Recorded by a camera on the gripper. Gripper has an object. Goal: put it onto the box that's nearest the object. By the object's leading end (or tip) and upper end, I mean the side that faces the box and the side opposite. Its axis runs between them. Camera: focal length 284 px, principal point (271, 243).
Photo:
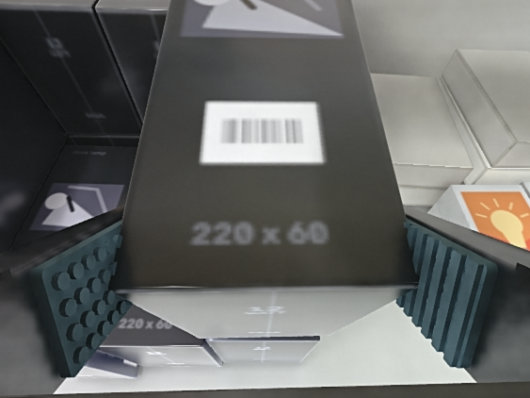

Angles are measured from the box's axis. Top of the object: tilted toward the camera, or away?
Toward
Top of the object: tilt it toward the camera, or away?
Away
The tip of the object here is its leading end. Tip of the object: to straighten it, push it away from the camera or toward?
Toward
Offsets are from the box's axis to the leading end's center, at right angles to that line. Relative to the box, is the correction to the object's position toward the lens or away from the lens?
Away from the lens
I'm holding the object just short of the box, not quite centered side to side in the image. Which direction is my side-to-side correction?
Rightward.
